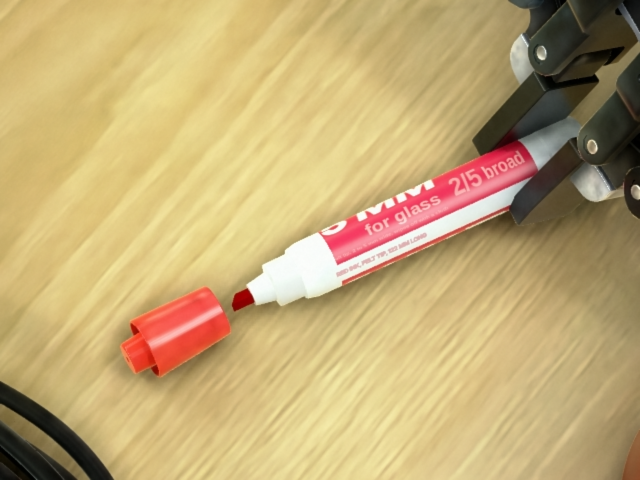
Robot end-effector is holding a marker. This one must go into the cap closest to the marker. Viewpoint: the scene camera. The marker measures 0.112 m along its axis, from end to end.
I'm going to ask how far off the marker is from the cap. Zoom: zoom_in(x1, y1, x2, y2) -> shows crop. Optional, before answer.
zoom_in(190, 230, 340, 380)
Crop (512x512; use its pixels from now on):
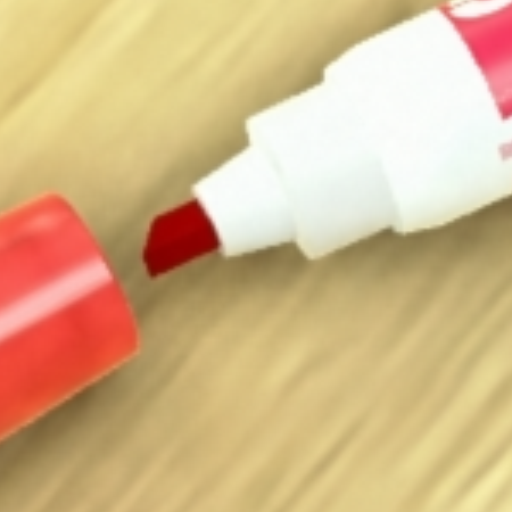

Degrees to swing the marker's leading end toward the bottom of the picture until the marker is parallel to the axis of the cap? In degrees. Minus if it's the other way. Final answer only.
+4

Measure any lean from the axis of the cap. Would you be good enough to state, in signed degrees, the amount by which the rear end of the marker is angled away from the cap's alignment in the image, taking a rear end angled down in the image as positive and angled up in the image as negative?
+4°
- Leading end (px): x=141, y=260
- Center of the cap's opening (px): x=95, y=272
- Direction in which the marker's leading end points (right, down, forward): [-0.90, 0.41, -0.17]
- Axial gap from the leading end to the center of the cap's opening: 0.34 cm
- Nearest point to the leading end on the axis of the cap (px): x=130, y=252
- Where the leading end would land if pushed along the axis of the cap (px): x=105, y=279
